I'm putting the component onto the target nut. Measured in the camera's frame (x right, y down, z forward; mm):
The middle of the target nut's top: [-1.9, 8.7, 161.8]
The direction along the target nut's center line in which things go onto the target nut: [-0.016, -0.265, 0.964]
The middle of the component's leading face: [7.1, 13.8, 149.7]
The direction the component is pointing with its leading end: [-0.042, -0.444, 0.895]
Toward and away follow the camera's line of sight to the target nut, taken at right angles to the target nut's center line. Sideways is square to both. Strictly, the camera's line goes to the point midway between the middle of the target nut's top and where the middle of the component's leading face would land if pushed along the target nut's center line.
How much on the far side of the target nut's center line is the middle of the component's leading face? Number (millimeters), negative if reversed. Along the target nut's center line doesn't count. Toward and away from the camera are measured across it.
3
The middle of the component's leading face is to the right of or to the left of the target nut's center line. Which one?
Right
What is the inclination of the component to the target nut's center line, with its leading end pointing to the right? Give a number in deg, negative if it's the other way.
-0.5
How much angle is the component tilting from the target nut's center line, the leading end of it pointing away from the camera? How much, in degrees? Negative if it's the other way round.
-11.2
